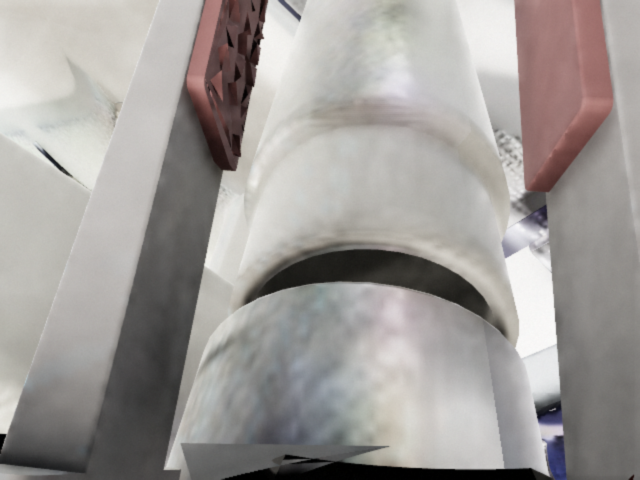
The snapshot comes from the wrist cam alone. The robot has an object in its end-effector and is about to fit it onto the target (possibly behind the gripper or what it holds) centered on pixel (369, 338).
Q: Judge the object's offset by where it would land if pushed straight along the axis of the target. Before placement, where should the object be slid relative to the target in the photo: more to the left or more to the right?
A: It should be slid more to the right.
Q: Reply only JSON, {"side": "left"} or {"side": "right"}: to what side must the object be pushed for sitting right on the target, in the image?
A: {"side": "right"}
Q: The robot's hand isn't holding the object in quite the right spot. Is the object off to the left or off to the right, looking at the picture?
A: It's off to the left.
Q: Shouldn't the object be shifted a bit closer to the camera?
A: Yes
